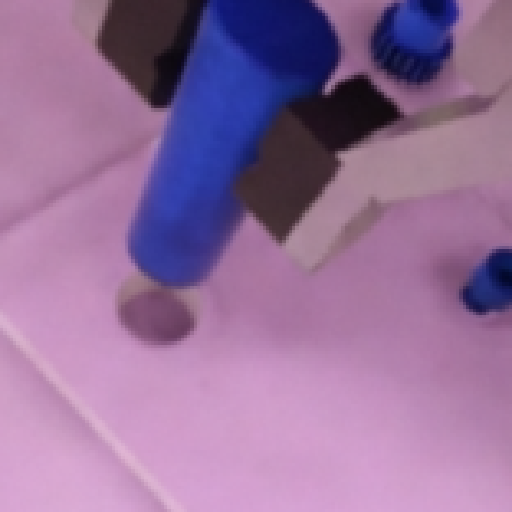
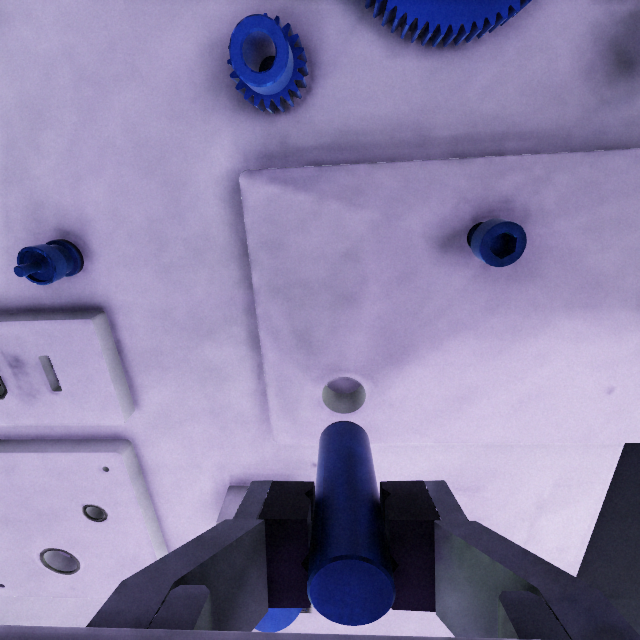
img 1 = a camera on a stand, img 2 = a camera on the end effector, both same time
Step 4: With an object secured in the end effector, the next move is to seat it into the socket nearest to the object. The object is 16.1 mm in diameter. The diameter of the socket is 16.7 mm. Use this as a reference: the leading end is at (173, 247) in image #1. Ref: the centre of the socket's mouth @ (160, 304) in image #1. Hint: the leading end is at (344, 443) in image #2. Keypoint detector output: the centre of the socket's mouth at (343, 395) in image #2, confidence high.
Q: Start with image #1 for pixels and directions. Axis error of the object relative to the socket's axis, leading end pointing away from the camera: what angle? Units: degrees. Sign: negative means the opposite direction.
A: -8
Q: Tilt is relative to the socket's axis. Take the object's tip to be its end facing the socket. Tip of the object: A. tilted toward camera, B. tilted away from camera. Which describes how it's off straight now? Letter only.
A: A
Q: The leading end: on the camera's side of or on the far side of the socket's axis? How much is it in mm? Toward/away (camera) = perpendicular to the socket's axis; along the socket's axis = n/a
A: 0 mm
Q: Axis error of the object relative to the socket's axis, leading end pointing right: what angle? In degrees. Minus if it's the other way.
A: -7
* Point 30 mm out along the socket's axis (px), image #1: (174, 238)
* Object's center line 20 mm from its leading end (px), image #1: (206, 176)
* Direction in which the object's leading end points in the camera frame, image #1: [-0.45, 0.42, 0.79]
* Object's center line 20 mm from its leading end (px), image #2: (346, 485)
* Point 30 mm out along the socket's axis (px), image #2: (344, 453)
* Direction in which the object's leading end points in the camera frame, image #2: [0.05, -0.21, 0.98]
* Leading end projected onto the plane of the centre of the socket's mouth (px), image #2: (343, 394)
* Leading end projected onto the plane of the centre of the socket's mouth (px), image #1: (161, 302)
